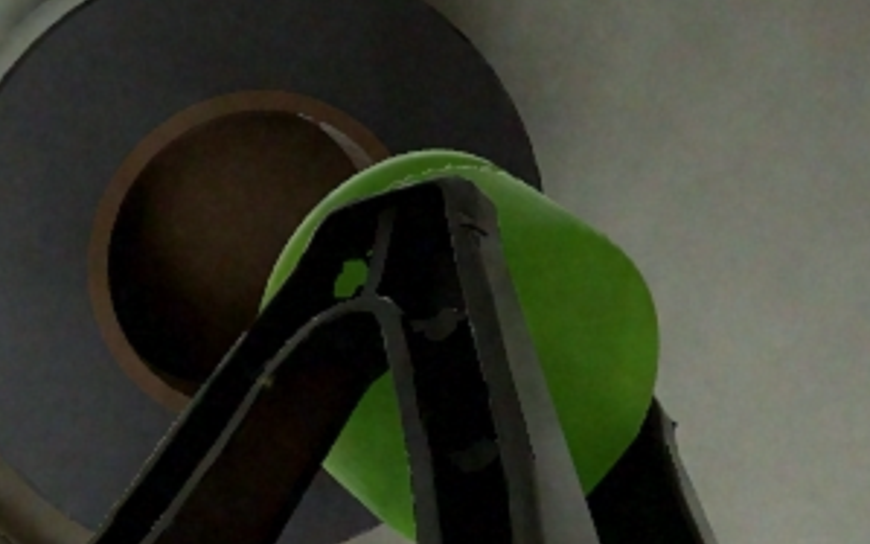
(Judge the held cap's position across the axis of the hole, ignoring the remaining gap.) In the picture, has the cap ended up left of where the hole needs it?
No

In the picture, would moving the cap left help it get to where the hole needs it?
Yes

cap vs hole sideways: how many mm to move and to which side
4.4 mm, left

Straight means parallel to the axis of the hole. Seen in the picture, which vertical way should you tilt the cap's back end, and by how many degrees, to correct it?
Up, 14°

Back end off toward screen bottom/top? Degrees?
Toward screen bottom, 14°

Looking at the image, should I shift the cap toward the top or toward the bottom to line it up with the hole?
Shift it toward the bottom of the image.

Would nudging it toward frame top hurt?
Yes

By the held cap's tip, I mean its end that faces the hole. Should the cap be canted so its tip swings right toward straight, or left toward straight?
Right
